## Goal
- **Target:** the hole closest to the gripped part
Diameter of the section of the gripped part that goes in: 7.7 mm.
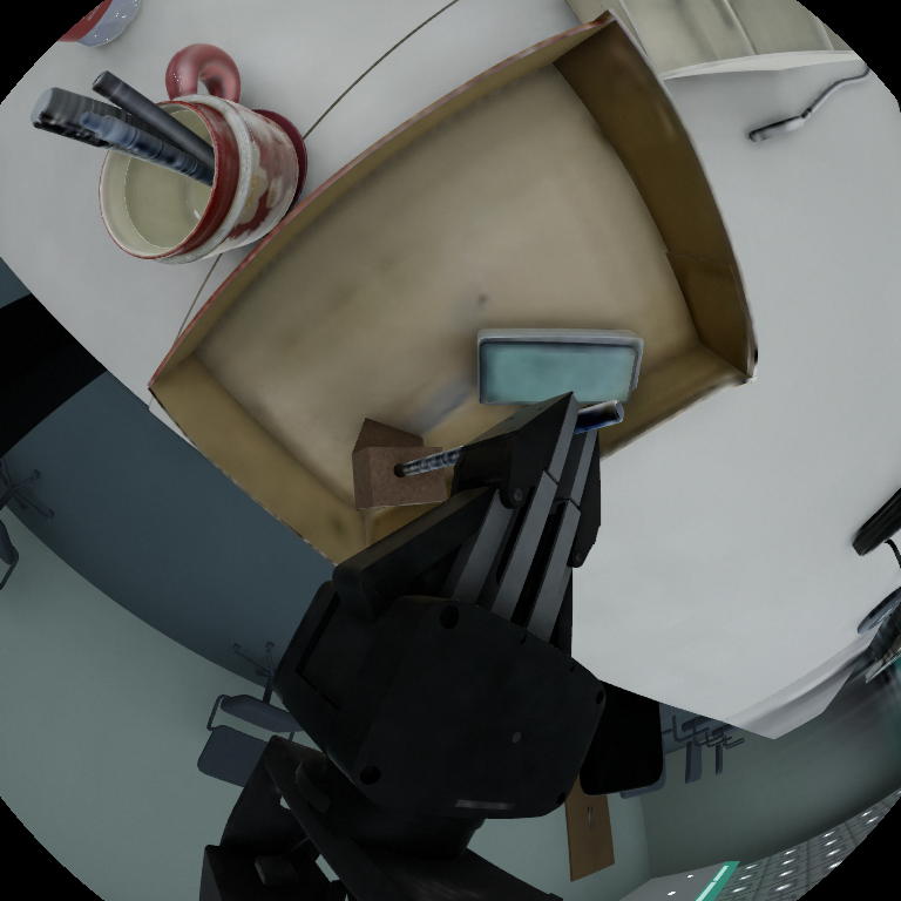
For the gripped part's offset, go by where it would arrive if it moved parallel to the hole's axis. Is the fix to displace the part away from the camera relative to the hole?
No

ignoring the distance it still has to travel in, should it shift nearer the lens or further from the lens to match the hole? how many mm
nearer the lens, 1.7 mm

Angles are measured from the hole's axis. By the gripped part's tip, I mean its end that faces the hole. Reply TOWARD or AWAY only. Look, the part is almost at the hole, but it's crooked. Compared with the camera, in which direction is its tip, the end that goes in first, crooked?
TOWARD

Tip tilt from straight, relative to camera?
4° toward the camera.

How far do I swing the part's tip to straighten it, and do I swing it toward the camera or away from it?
4°, away from the camera
